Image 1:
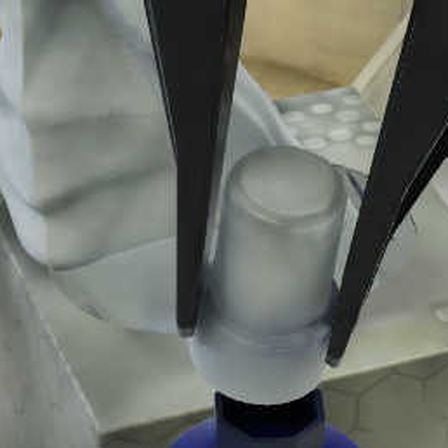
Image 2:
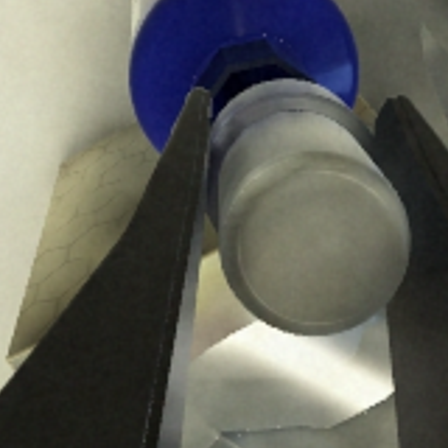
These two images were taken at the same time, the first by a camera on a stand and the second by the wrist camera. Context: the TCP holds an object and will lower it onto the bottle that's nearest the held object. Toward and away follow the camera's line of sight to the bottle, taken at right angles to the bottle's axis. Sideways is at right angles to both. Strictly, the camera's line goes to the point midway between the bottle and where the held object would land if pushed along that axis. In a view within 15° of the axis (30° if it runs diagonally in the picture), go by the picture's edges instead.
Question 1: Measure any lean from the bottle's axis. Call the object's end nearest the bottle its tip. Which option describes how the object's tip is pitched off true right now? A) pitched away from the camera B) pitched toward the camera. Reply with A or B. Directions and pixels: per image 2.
A
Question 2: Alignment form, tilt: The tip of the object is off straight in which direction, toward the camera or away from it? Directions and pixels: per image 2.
The tip is off straight by 11° away from the camera.
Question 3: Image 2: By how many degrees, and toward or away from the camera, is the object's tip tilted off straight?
11 degrees, away from the camera.
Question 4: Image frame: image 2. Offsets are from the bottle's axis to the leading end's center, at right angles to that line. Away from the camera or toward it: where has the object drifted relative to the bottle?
Away from it
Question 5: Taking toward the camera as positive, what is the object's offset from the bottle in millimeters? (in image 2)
-5.3 mm
